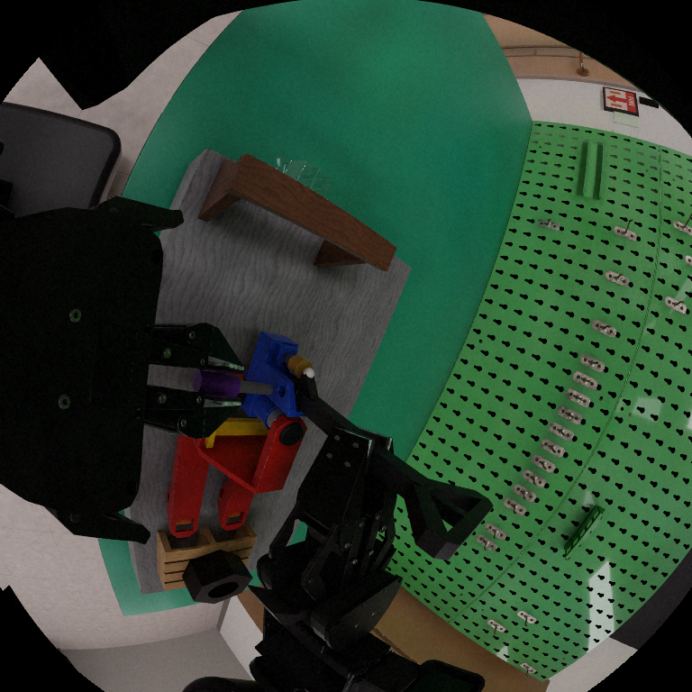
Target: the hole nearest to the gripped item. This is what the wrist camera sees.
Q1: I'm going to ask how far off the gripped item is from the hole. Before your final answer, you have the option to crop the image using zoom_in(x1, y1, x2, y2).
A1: zoom_in(210, 330, 310, 430)
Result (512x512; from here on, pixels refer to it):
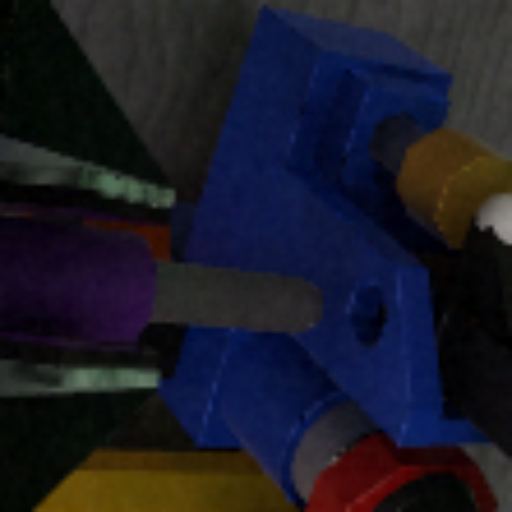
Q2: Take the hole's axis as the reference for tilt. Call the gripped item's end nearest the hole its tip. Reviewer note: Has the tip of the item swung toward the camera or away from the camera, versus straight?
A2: The tip has swung 5° away from the camera.
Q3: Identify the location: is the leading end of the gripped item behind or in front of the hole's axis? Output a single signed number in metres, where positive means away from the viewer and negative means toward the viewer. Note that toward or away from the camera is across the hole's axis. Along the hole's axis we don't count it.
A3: 0.0073
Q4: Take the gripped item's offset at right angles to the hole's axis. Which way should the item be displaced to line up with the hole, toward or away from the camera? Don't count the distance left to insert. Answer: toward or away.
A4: toward
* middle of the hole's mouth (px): (366, 313)
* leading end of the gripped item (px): (311, 306)
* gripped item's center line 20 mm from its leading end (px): (194, 294)
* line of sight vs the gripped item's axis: 53 degrees
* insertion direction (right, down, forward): [0.68, 0.16, 0.71]
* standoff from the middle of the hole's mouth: 0.0045 m
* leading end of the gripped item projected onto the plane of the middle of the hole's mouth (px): (337, 308)
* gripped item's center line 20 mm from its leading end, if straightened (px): (187, 294)
